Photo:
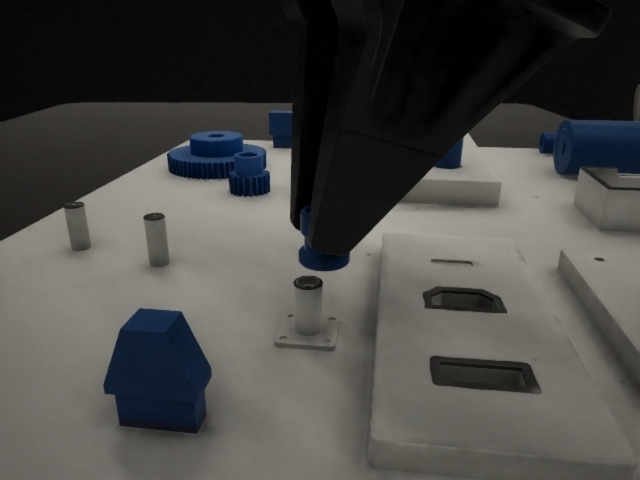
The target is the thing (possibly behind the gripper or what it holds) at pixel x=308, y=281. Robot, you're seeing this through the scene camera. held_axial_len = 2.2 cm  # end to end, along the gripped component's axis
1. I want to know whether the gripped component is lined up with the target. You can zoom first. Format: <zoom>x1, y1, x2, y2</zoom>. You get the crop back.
<zoom>280, 220, 380, 320</zoom>
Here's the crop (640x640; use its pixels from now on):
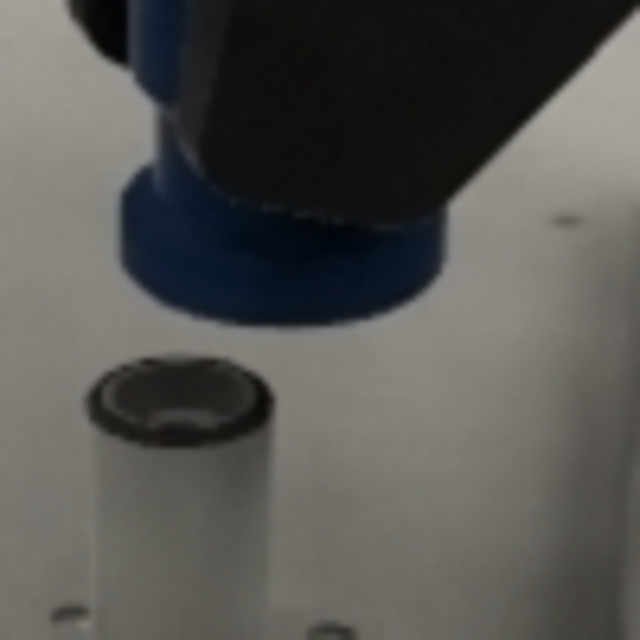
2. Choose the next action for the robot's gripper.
Move the gripped component 5 mm left and 1 mm closer to the camera. Then push it straight on.
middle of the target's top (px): (179, 393)
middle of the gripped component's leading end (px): (282, 264)
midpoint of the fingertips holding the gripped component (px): (265, 148)
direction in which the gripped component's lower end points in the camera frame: [-0.01, 0.93, 0.37]
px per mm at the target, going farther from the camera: 10.0
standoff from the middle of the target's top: 6 mm
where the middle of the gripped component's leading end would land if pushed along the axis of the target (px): (281, 378)
